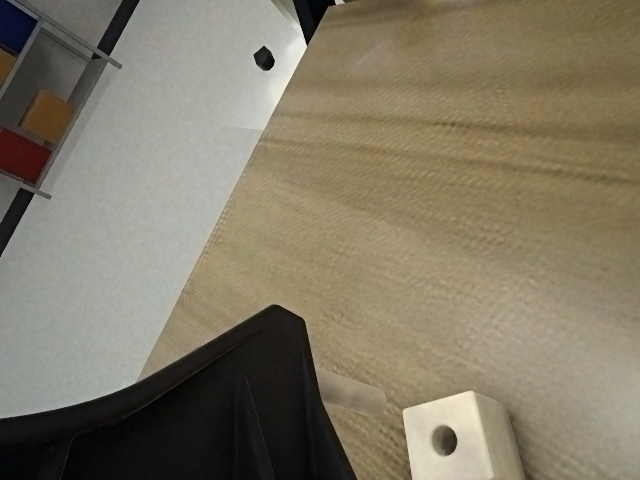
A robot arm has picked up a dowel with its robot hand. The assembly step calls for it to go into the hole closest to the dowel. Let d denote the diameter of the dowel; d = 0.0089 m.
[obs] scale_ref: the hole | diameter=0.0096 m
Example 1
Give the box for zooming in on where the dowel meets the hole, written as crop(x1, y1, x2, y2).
crop(270, 280, 470, 480)
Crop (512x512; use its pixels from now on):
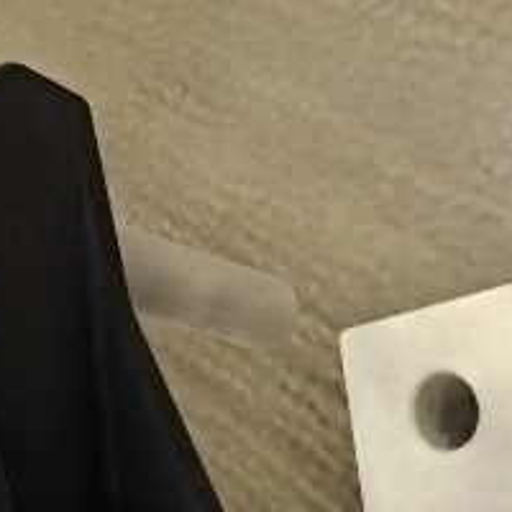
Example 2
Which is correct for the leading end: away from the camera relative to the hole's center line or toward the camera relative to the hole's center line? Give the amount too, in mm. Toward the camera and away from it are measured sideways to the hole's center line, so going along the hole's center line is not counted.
6.7 mm away
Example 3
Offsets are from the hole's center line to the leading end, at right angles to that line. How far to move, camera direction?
6.7 mm toward the camera.
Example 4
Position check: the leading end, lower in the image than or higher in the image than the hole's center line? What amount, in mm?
5.9 mm higher
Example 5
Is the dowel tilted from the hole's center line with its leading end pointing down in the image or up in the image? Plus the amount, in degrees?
1 degree down
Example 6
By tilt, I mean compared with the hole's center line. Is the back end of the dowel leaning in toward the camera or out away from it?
away
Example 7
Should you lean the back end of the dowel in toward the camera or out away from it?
toward
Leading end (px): [271, 314]
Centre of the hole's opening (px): [442, 410]
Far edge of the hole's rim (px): [410, 401]
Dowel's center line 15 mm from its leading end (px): [190, 289]
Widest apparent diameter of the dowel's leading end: 74 px
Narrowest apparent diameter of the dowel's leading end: 54 px
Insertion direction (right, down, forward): [0.66, 0.38, 0.65]
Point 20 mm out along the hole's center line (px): [363, 390]
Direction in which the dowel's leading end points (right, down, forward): [0.70, 0.39, 0.60]
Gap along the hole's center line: 33.2 mm
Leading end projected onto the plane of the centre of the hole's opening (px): [408, 355]
